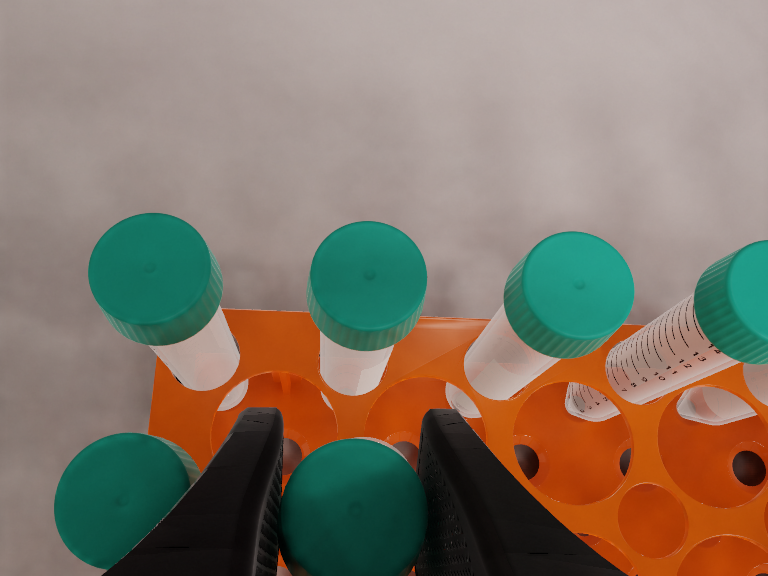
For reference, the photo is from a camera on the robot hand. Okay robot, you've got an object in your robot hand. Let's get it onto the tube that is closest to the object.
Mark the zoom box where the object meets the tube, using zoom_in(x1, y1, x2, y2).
zoom_in(200, 316, 460, 576)
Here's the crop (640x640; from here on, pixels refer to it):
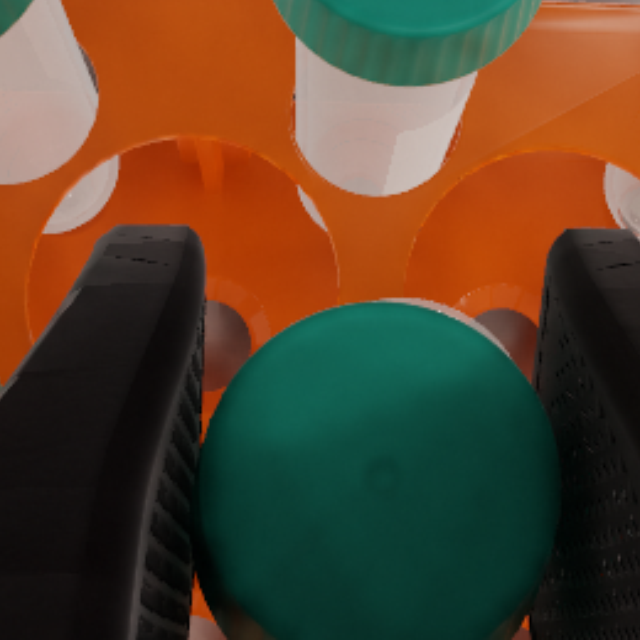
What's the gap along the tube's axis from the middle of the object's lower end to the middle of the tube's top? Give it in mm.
Unclear from nearly end-on: roughly 2 to 15 mm. A look from the side would help.
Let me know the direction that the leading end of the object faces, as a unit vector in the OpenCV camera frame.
[-0.09, 0.48, 0.87]
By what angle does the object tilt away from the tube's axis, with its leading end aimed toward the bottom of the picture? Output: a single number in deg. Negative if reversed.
10
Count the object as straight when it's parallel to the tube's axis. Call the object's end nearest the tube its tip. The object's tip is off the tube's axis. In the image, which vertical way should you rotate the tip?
Up
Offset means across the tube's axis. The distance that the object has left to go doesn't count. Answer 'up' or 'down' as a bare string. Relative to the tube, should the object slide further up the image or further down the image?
up
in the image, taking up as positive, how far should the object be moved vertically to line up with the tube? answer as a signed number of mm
+5.3 mm
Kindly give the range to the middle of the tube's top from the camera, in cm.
12.0 cm
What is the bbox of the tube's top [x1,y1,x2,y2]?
[268, 298, 531, 570]
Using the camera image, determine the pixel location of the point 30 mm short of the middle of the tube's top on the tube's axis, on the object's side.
(438,386)
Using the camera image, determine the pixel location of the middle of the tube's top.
(402,430)
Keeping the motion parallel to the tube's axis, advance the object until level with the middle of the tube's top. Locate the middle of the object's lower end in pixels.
(368,519)
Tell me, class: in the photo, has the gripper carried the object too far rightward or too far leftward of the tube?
It has carried it too far leftward.
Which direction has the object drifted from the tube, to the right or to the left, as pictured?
It has drifted to the left.
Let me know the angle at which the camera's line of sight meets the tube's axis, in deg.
5°
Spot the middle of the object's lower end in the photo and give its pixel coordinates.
(371,517)
